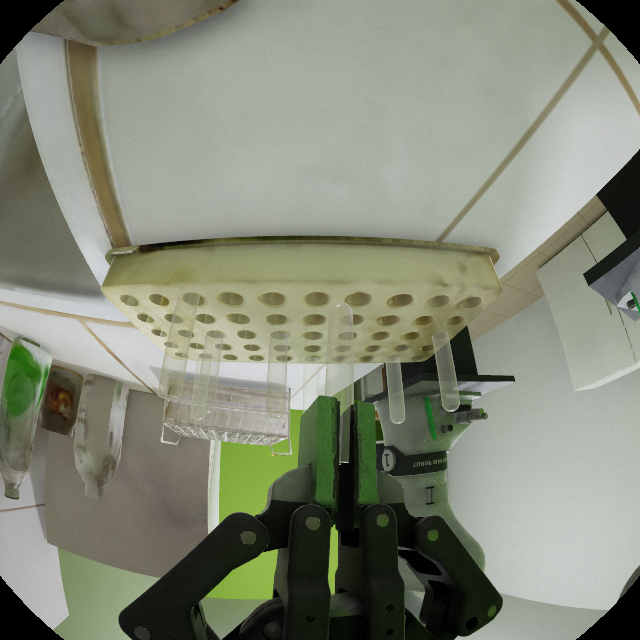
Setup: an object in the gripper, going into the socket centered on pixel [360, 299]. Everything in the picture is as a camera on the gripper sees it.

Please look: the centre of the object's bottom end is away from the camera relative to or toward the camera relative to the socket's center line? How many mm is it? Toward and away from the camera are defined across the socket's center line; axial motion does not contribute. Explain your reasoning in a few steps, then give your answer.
Leading end at (340, 304), socket at (360, 299)
Gap along the axis ≈ 3.3 mm
Pushed straight in, it lands at (340, 298)
Its miss has a component of 2.6 px toward the camera
Scale that way ≈ 1.08 px/mm
Offset = 2.6 / 1.08 = 2.4 mm
Final answer: Toward, 2.4 mm

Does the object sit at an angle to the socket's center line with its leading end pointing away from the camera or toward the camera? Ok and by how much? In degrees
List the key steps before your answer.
Leading end at (340, 304)
30 mm back along its center line: (340, 361)
If it were straight, that would be at (343, 364)
The difference has a component of 3.0 px toward the camera
At about 0.75 px/mm, that's 3.0 / 0.75 = 4.0 mm
Its back end leans asin(4.0 / 30) = 8° that way, so its leading end points away from the camera
Final answer: Away, 8°

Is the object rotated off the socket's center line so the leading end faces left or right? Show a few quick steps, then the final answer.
Leading end at (340, 304)
30 mm back along its center line: (340, 361)
If it were straight, that would be at (343, 364)
The difference has a component of 2.9 px left
At about 2.36 px/mm, that's 2.9 / 2.36 = 1.2 mm
Its back end leans asin(1.2 / 30) = 2° that way, so its leading end points right
Final answer: Right
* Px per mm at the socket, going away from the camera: 1.1
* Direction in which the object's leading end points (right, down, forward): [0.05, -0.82, 0.57]
